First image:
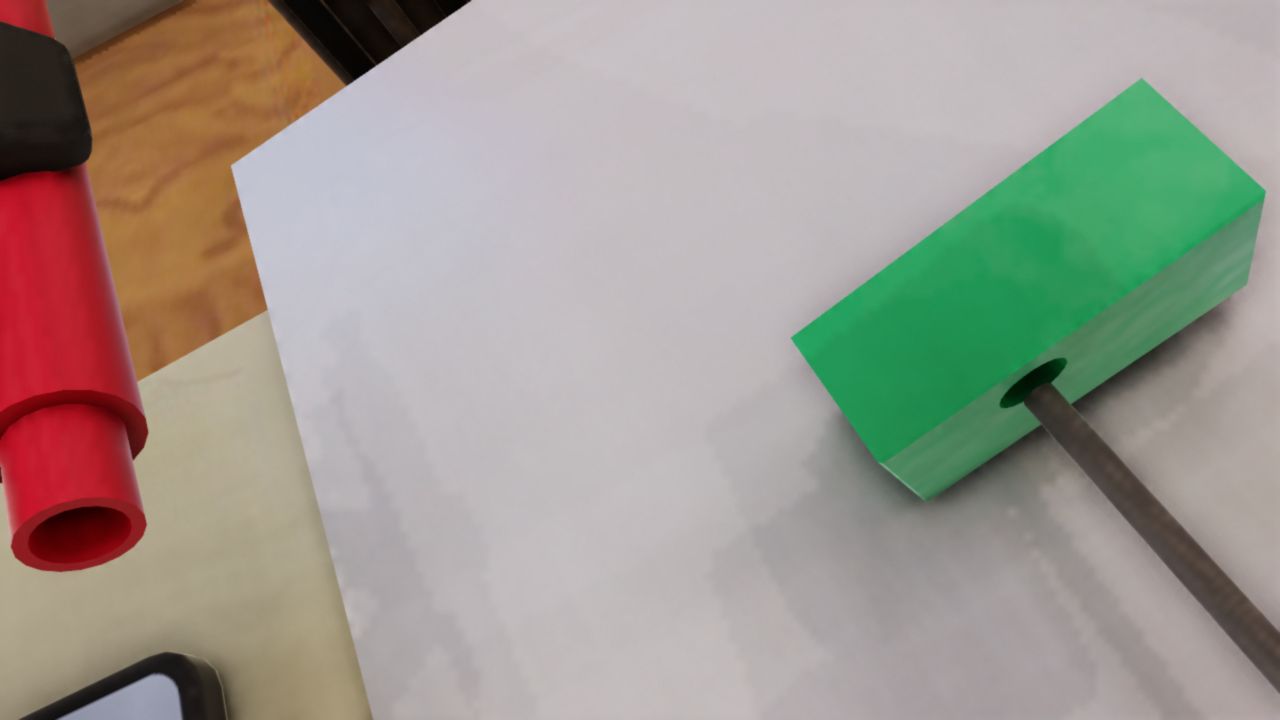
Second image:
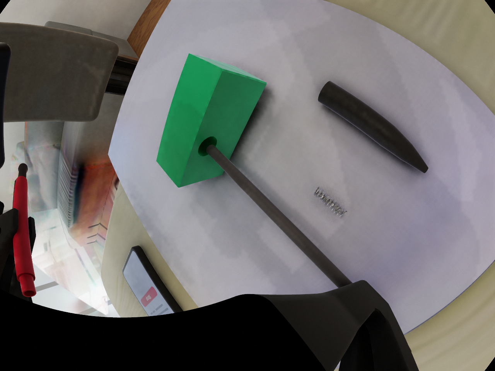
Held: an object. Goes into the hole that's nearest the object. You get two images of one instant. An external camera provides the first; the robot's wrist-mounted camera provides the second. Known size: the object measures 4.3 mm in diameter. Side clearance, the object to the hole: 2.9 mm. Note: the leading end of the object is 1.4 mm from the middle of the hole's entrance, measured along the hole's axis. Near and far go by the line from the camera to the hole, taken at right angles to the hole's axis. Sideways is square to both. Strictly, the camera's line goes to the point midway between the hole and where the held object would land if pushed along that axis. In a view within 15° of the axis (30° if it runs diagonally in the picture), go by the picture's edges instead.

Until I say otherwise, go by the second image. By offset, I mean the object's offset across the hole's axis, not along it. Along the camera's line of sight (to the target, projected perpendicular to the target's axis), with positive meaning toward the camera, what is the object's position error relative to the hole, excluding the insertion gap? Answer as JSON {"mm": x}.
{"mm": -0.7}
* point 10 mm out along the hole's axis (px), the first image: (1083, 444)
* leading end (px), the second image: (210, 148)
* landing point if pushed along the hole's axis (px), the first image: (1031, 386)
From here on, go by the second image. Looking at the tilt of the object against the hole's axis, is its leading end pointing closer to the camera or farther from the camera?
farther
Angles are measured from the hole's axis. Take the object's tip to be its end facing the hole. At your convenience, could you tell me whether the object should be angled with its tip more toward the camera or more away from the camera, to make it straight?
Toward
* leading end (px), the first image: (1038, 394)
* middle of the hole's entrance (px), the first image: (1033, 383)
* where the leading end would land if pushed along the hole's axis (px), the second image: (208, 147)
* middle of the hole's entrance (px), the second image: (207, 146)
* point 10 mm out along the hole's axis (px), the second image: (222, 160)
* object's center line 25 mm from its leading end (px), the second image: (247, 186)
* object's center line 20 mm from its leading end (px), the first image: (1146, 514)
